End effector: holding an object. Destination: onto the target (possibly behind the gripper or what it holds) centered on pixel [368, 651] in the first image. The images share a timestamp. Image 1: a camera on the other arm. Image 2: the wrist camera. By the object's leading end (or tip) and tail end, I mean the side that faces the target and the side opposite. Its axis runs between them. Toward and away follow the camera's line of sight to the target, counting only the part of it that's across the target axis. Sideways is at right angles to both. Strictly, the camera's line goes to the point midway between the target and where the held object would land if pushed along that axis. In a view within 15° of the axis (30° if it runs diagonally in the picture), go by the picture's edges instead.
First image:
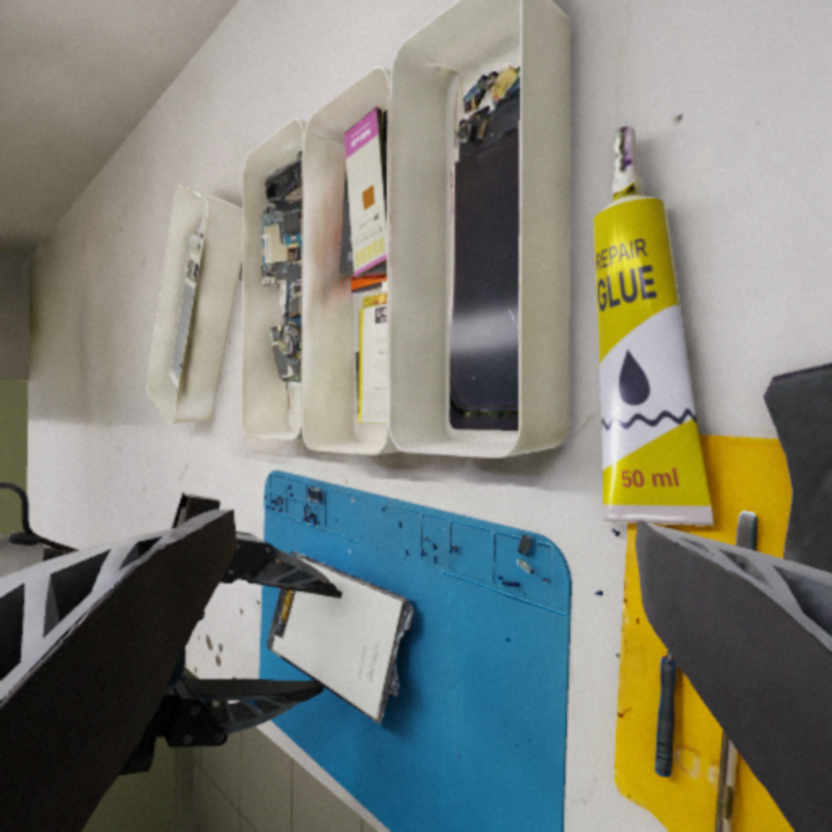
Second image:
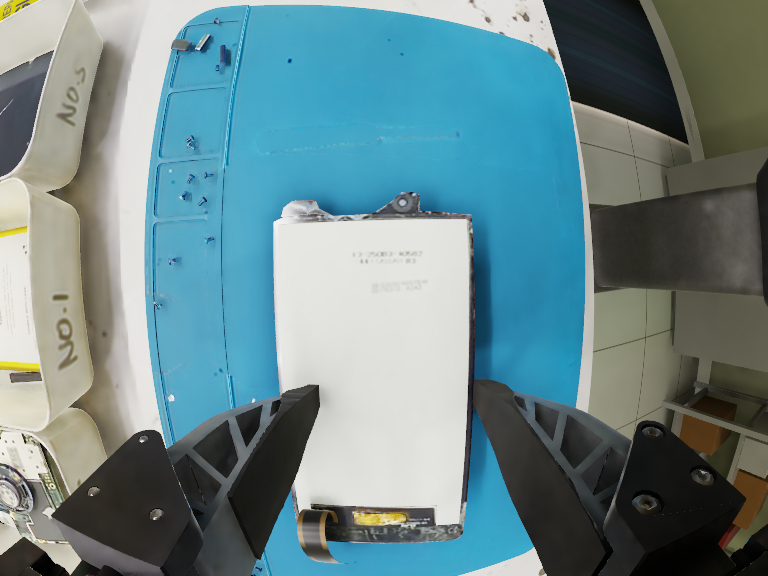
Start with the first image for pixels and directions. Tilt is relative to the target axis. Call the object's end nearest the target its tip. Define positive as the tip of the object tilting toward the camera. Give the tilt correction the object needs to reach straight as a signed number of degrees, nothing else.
8
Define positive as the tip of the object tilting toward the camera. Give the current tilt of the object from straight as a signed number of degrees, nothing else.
-8
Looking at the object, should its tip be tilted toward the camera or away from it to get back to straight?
toward
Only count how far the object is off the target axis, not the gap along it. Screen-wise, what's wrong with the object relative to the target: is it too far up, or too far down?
It's too far up on the screen.
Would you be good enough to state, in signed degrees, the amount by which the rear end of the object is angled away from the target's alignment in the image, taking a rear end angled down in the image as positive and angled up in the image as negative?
-13°
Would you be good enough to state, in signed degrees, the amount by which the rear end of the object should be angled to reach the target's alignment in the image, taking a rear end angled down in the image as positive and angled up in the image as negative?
+13°
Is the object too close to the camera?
No.
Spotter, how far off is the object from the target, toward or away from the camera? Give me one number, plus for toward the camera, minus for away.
-18.0 mm
